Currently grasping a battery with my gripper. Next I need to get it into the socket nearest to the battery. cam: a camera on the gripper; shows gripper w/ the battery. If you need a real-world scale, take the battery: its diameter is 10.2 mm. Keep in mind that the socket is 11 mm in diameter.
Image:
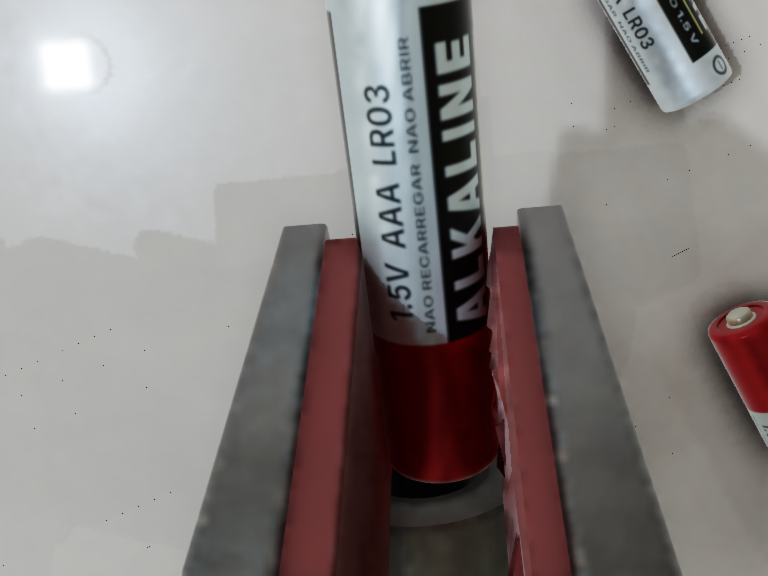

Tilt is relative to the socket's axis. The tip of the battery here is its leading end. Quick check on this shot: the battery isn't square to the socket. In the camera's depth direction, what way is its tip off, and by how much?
Away from the camera, 9.0°
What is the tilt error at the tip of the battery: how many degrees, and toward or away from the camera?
9.0° away from the camera
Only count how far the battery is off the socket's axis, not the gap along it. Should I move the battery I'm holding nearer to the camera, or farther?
I should move it farther.
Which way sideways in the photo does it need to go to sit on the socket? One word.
left
